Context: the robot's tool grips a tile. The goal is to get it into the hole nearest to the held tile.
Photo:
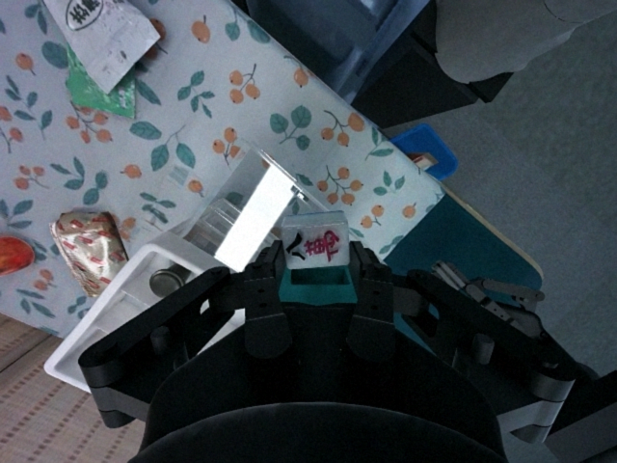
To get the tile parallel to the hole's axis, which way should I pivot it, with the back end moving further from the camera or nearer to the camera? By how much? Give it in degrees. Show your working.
If it were straight, the tile would be seen about 64° from end-on
It's seen about 59° from end-on
Its back end leans 64 - 59 = 5° nearer to the camera, so its leading end points further from the camera
Final answer: Further, 5°

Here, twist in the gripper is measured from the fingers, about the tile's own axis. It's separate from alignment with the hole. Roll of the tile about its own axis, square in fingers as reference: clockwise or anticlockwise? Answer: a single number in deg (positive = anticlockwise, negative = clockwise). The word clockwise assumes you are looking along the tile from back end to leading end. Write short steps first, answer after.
Across its leading end, its midline runs from (289, 262) to (347, 257)
Square in the fingers, that would run from (289, 262) to (347, 257)
So it's rolled about 0°
Final answer: 0

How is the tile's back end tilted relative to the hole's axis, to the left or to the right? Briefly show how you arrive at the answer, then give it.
Leading end at (318, 260)
30 mm back along its center line: (314, 222)
If it were straight, that would be at (320, 220)
The difference has a component of 5.8 px to the left
At about 1.47 px/mm, that's 5.8 / 1.47 = 3.9 mm
Its back end leans asin(3.9 / 30) = 7° that way, so its leading end points to the right
Final answer: Left

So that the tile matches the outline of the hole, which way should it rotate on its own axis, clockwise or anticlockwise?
Anticlockwise

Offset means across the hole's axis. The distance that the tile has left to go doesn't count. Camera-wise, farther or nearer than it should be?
Nearer
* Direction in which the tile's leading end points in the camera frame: [0.11, 0.91, 0.40]
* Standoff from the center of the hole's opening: 25.7 mm
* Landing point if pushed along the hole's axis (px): (316, 290)
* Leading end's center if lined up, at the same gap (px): (320, 248)
